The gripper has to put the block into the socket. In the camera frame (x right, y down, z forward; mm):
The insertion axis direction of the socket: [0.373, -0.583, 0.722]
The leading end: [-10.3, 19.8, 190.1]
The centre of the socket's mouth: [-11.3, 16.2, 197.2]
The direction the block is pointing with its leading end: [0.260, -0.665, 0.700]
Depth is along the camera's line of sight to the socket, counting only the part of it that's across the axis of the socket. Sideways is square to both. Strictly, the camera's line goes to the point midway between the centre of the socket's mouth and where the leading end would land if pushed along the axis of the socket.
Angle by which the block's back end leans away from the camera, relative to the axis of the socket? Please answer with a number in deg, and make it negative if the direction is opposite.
1

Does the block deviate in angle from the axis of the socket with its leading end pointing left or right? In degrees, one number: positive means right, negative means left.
-8

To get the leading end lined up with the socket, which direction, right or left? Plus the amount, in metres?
Left, 0.0028 m

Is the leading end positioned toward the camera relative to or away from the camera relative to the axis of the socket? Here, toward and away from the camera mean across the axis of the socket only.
Toward
